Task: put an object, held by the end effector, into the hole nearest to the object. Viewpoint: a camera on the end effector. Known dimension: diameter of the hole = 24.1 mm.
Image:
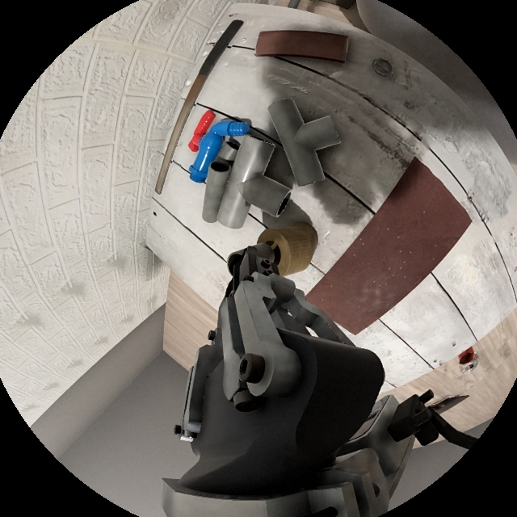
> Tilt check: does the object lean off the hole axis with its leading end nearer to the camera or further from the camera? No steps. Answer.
Further
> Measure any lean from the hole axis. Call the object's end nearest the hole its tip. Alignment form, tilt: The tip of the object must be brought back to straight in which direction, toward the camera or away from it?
The tip must be brought back 20° toward the camera.
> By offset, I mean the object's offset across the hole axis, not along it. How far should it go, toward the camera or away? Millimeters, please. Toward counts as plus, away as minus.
+2.7 mm
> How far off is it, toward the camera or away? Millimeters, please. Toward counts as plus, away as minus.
-2.7 mm
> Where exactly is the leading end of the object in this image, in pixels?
(263,255)
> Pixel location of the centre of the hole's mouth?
(271,253)
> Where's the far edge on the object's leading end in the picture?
(253,257)
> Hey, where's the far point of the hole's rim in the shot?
(263,255)
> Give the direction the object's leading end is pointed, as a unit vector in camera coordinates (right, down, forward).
[0.50, -0.23, 0.84]
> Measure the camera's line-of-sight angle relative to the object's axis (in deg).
32°
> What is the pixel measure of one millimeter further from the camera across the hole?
0.7
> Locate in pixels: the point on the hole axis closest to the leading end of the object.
(265,255)
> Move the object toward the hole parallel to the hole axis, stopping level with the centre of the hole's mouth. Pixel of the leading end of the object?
(269,254)
